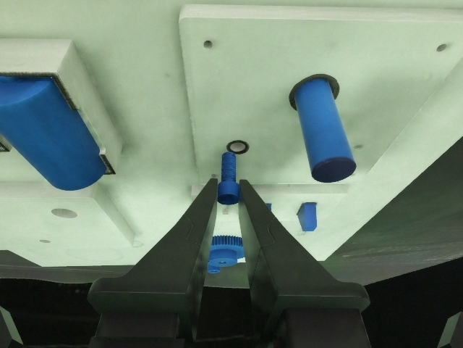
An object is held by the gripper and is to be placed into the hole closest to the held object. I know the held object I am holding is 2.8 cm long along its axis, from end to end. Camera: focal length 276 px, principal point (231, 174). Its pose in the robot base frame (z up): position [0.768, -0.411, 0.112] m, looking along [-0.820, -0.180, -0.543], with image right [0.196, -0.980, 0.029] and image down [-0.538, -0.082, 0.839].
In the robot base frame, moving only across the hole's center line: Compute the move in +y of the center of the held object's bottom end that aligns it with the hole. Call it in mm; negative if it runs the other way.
-4.2

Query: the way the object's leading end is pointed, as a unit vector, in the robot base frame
[0.00, -0.04, -1.00]

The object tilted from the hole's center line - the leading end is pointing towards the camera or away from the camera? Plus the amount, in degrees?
0 deg

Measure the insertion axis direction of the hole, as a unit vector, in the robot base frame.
[0.00, 0.00, -1.00]

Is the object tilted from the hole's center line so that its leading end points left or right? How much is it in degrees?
Right, 2 deg

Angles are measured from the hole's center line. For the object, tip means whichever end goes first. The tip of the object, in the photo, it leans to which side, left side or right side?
right

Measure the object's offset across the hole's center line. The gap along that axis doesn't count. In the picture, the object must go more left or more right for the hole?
More right

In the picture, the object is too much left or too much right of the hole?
Too much left

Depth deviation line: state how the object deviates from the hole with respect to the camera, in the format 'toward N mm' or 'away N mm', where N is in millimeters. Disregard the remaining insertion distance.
away 3.9 mm

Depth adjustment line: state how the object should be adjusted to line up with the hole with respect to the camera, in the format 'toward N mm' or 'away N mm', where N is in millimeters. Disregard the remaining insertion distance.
toward 3.9 mm
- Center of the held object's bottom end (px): (228, 156)
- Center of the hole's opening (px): (237, 147)
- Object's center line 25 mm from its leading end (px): (228, 195)
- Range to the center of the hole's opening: 15.5 cm
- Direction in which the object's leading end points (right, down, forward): [0.01, -0.84, 0.55]
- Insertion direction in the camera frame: [-0.03, -0.84, 0.54]
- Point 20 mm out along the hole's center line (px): (239, 177)
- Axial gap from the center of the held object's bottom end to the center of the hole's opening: 2.7 mm
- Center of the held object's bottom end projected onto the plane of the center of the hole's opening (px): (228, 152)
